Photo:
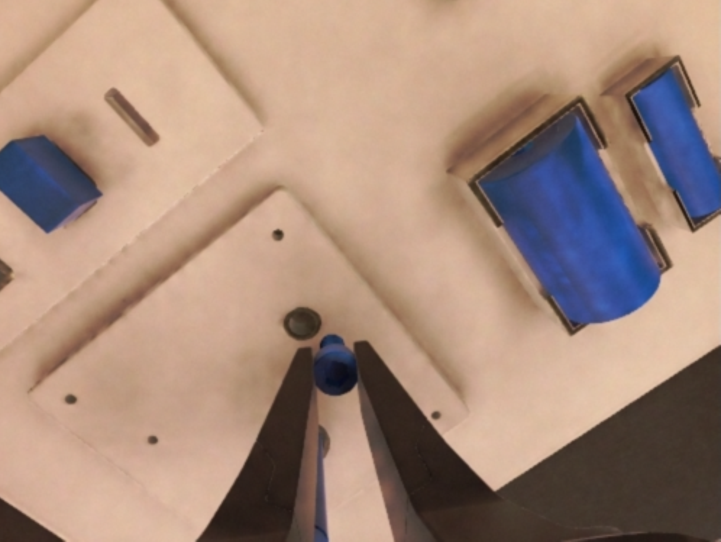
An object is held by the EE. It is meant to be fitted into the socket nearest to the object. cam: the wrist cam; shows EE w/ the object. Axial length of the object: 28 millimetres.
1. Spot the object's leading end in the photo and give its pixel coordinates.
[332, 345]
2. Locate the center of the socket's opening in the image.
[302, 324]
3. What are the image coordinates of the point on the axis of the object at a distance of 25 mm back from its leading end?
[336, 370]
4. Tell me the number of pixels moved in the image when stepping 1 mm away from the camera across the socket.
2.7
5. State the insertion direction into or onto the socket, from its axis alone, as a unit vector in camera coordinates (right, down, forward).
[-0.10, -0.33, 0.94]
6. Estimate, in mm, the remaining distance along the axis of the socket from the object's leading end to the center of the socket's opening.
3.4 mm
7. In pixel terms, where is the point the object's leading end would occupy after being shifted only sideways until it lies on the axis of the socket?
[302, 329]
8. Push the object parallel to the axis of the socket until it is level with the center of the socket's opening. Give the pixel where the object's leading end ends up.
[331, 340]
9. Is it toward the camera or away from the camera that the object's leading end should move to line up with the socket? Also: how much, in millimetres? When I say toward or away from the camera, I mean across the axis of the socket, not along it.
toward, 7.1 mm
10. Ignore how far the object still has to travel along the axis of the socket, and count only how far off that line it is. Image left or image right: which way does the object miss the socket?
Image right
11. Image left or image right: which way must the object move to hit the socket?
Image left
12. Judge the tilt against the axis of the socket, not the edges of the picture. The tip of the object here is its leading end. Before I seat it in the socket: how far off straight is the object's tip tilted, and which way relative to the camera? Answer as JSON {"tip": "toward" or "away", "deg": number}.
{"tip": "away", "deg": 14}
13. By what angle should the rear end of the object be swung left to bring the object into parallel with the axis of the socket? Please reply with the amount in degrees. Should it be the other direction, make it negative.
0
